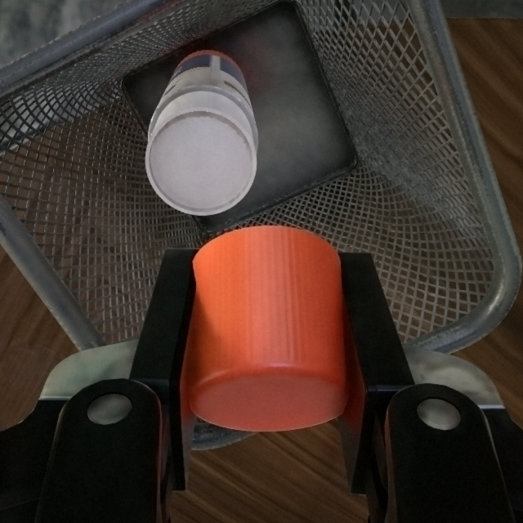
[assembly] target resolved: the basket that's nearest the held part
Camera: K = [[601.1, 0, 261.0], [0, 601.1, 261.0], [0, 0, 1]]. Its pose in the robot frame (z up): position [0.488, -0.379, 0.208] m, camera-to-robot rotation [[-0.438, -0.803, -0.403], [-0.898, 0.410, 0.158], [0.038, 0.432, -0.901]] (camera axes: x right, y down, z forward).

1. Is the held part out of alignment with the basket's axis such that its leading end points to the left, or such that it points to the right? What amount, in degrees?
3 deg right
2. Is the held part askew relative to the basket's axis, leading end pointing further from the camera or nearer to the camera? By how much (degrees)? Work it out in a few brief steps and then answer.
If it were straight, the held part would be seen about 27° from end-on
It's seen about 56° from end-on
Its tail end leans 56 - 27 = 29° further from the camera, so its leading end points nearer to the camera
Final answer: 29 deg nearer
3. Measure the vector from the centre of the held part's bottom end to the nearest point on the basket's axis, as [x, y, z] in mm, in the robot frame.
[0.4, 0.7, 0.0]
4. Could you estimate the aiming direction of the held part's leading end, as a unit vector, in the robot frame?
[0.45, -0.22, -0.87]
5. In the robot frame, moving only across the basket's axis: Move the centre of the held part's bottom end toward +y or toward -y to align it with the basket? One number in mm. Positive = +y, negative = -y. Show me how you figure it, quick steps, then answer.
Move to the right ≈ -0.8 mm, along [-0.36, -0.93, 0.00]
Move further from the camera ≈ -0.1 mm, along [-0.93, 0.36, 0.00]
y: -0.8 × -0.93 + -0.1 × 0.36 = 0.7 mm
Final answer: 0.7
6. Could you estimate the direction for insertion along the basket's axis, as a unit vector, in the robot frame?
[0.00, 0.00, -1.00]
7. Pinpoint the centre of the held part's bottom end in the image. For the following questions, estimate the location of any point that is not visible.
(266,270)
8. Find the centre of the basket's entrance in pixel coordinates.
(258,227)
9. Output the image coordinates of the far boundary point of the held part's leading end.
(271,307)
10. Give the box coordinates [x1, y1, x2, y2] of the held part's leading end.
[191, 224, 340, 307]
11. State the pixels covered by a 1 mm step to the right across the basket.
4.7
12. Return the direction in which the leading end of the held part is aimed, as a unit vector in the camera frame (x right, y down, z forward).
[-0.03, -0.82, 0.57]
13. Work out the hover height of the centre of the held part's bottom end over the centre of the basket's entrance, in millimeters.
20.2
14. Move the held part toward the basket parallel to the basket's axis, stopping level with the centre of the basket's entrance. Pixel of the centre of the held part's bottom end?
(261,227)
